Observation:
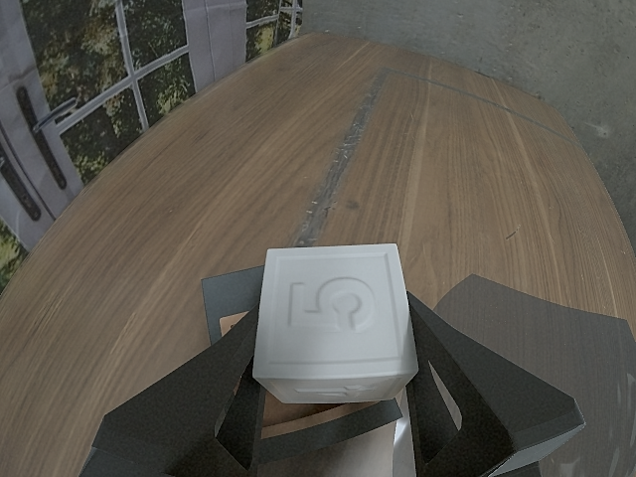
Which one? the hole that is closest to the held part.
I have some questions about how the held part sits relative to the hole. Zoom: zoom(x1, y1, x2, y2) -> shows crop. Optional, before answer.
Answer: zoom(100, 147, 430, 477)
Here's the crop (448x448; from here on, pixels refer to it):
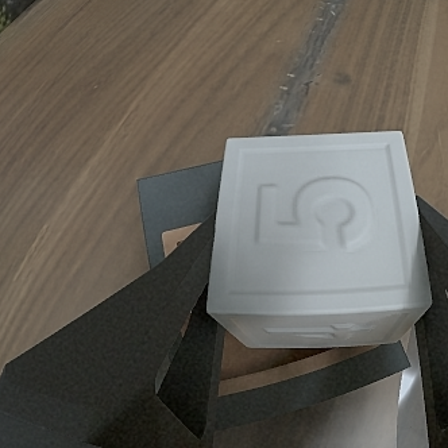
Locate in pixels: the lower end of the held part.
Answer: [320, 279]
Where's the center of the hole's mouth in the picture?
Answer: [265, 291]
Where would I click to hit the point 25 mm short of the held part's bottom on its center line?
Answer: [318, 253]
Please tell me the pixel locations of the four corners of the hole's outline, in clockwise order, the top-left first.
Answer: [175, 241], [312, 206], [363, 338], [210, 384]
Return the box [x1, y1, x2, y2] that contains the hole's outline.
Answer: [175, 206, 363, 384]
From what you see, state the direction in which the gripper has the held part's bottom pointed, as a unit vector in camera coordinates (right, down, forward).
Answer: [0.07, 0.65, 0.75]
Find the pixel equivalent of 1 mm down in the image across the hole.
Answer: 2.5
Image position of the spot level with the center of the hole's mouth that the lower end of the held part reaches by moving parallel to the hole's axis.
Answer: [317, 285]
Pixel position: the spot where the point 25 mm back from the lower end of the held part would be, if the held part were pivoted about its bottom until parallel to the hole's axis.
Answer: [330, 257]
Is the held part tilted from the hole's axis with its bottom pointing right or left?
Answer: Right
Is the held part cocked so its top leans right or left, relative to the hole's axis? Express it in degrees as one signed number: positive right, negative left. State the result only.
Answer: -8
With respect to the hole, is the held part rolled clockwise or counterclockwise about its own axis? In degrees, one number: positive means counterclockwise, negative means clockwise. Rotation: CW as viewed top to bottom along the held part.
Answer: -18
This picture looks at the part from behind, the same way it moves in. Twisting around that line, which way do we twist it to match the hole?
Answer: Counterclockwise.
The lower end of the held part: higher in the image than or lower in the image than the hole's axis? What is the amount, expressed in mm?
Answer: Higher, 2.9 mm
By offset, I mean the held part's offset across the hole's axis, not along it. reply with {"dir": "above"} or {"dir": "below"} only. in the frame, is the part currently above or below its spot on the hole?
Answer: {"dir": "above"}
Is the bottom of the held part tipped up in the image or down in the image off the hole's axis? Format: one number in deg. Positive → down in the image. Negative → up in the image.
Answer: 3
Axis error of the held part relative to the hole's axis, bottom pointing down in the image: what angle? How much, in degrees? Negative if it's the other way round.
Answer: 3
